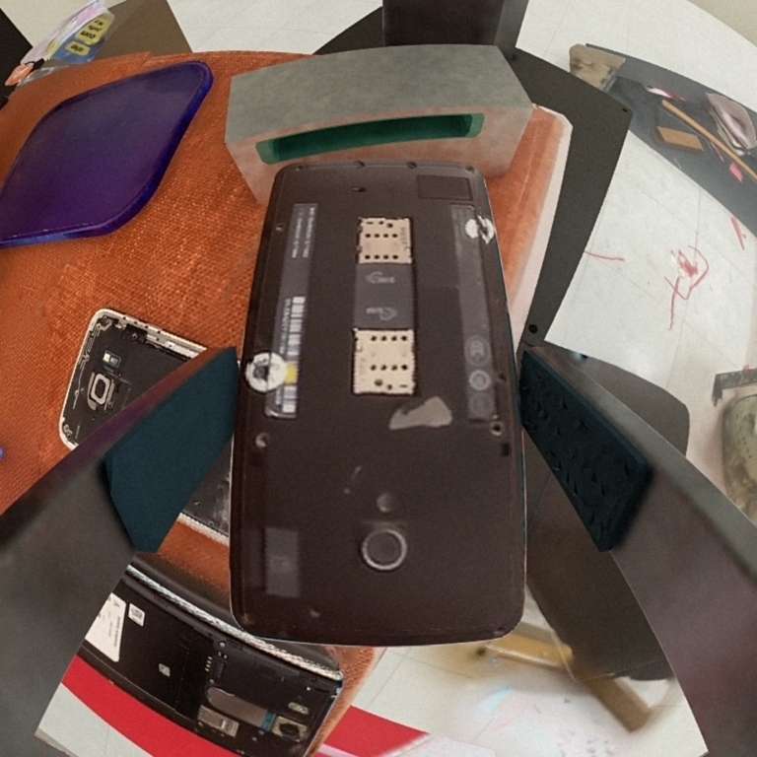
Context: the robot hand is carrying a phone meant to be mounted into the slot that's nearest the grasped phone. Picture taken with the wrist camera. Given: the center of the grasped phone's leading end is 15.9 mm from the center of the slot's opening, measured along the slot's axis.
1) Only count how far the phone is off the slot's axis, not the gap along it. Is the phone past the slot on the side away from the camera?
Yes
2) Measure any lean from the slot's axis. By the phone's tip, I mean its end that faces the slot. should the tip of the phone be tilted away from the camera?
no
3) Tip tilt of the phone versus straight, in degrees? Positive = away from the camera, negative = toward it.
+10°
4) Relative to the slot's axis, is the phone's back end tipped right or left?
left
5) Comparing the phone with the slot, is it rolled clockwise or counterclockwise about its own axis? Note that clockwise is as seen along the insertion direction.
clockwise
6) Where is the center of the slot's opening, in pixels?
(372,133)
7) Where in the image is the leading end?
(378,166)
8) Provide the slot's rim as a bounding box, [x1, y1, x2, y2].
[266, 114, 473, 162]
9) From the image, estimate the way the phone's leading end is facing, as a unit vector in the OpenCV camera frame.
[0.00, -0.96, 0.29]
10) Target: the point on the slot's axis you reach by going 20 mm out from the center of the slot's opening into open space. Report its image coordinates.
(380,171)
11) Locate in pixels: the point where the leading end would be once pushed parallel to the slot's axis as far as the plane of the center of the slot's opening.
(372,136)
